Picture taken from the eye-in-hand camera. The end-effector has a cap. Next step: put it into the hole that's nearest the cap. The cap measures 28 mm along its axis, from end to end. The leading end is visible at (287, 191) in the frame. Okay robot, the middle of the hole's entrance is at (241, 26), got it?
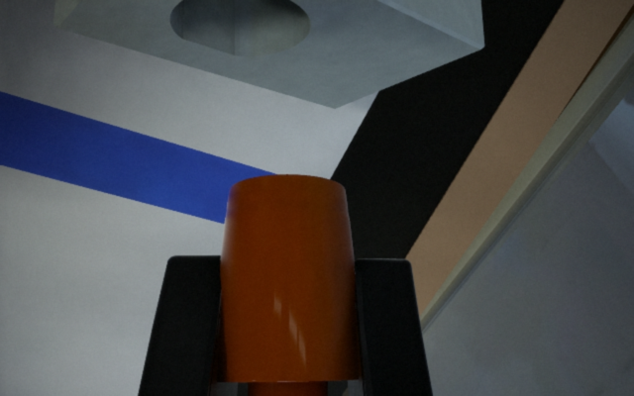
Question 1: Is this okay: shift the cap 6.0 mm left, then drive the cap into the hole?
No. Swing the cap's rear end 3.6 degrees away from the camera, pivoting on its leading end. Then make that move, and slide it straight in.
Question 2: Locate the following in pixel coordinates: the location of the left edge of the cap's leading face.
(227, 190)
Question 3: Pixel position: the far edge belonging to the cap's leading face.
(285, 206)
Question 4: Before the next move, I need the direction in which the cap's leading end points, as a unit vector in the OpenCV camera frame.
[-0.02, -0.96, 0.27]
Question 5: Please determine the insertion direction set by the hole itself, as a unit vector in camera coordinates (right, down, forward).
[-0.02, -0.98, 0.20]
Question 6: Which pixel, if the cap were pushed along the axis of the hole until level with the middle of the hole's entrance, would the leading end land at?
(286, 28)
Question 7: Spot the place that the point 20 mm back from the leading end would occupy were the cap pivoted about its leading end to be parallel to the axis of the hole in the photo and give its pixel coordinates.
(288, 352)
